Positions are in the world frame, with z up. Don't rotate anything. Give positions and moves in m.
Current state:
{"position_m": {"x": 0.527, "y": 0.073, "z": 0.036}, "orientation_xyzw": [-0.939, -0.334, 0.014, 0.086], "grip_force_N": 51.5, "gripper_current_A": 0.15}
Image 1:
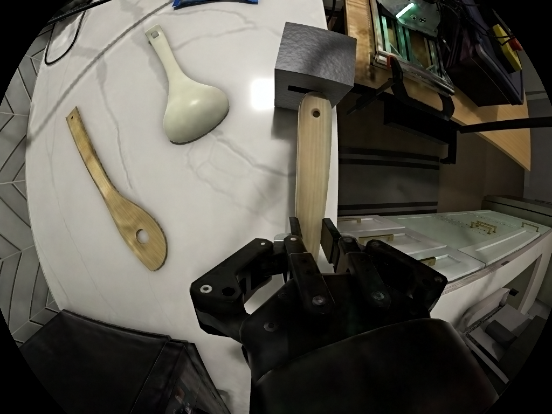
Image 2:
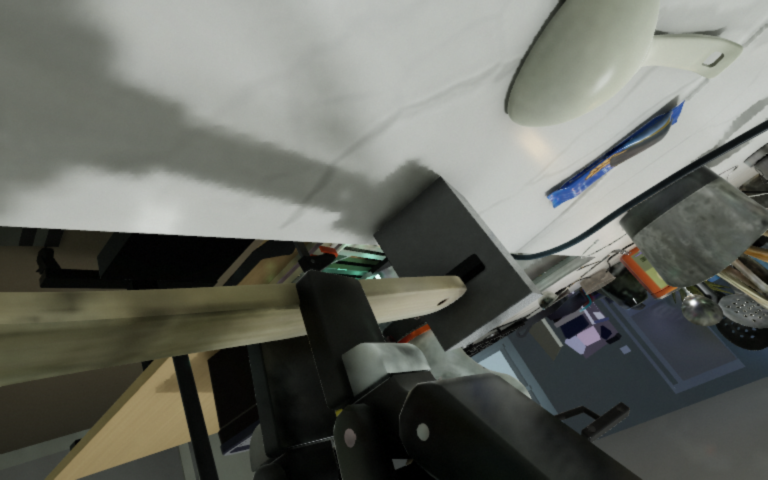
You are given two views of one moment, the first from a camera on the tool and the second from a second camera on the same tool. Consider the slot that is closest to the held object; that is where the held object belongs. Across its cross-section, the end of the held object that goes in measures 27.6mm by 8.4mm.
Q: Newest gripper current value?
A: 0.15 A
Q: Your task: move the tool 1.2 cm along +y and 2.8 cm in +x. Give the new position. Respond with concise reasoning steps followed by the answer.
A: Now at {"x": 0.527, "y": 0.073, "z": 0.036}
Move by {"x": 0.028, "y": 0.012, "z": 0.000}
x: 0.527 + 0.028 = 0.555
y: 0.073 + 0.012 = 0.085
z: 0.036 + 0.000 = 0.036
=> {"x": 0.555, "y": 0.085, "z": 0.036}
